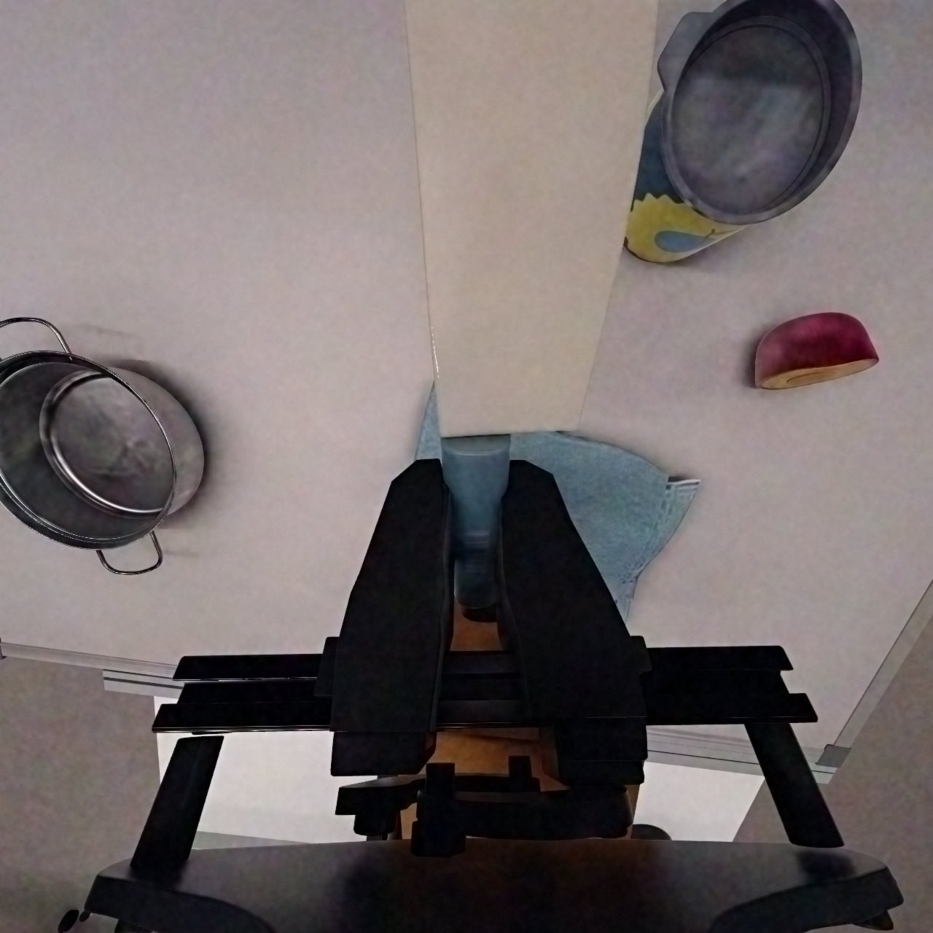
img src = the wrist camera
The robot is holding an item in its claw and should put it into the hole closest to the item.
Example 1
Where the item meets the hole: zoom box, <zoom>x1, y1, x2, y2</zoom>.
<zoom>310, 410, 600, 700</zoom>
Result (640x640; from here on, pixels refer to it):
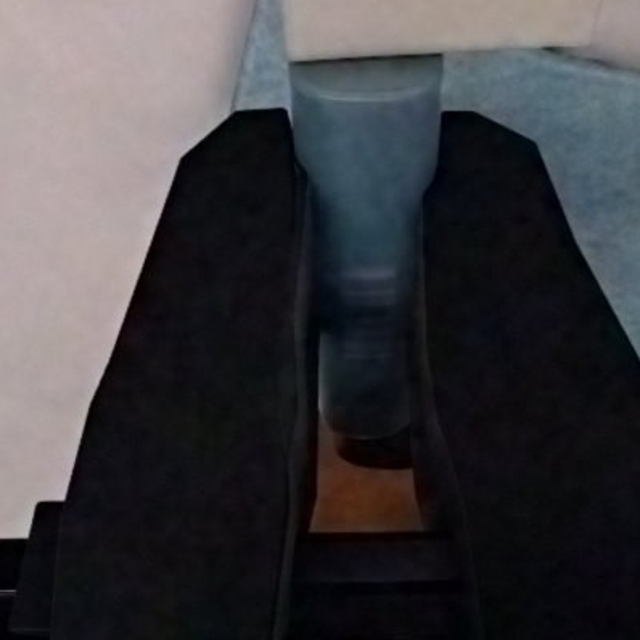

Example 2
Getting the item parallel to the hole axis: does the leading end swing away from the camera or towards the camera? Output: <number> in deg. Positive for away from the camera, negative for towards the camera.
-26

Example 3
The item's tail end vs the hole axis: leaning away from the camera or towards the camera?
towards

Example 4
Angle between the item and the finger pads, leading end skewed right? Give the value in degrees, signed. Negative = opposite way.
0
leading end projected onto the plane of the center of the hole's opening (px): [366, 458]
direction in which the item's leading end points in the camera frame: [0.02, 0.75, 0.66]

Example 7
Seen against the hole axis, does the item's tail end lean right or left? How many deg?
0°
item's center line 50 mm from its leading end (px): [365, 201]

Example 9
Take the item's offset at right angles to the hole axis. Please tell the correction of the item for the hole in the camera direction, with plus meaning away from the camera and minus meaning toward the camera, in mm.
+5.8 mm

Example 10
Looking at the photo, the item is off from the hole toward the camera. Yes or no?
Yes
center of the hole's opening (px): [384, 433]
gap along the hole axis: 3.9 mm
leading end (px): [366, 435]
